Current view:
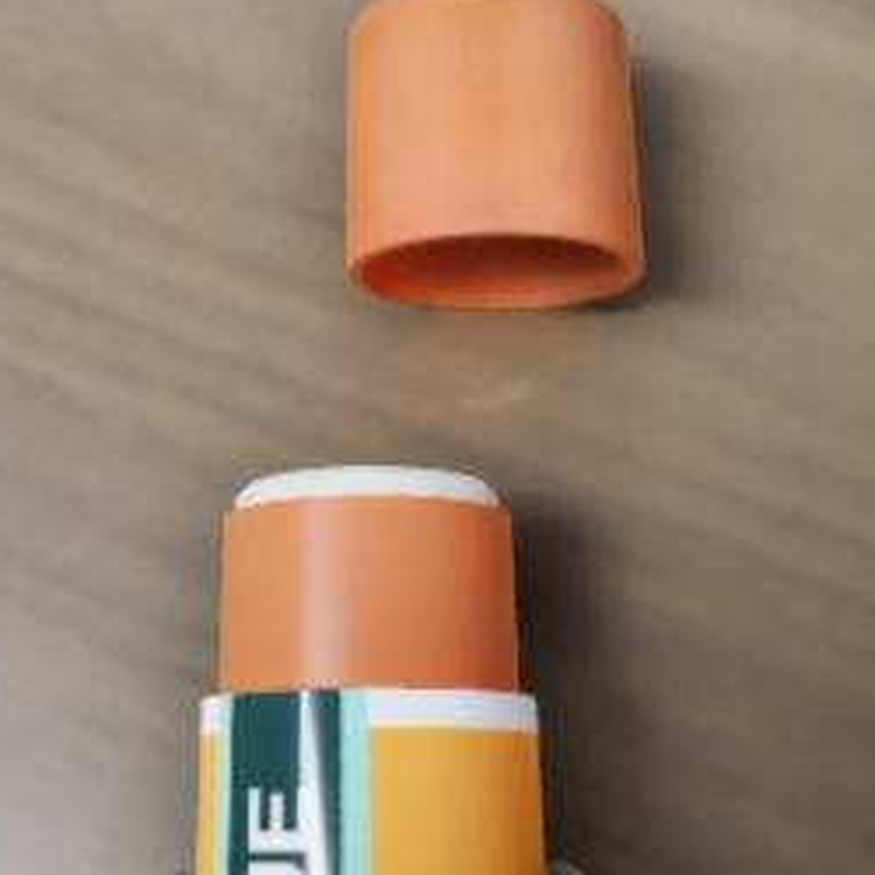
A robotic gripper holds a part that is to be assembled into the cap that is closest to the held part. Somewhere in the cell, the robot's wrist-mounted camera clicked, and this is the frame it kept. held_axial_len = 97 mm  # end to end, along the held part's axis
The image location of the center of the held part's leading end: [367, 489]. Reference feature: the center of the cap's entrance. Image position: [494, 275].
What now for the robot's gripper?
Shift the part 11.7 mm right. Then guide it straight in.
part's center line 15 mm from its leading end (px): [368, 677]
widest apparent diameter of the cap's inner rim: 273 px
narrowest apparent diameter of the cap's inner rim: 73 px
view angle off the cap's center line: 75°
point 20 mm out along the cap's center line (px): [502, 503]
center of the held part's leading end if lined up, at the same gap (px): [501, 489]
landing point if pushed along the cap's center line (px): [367, 275]
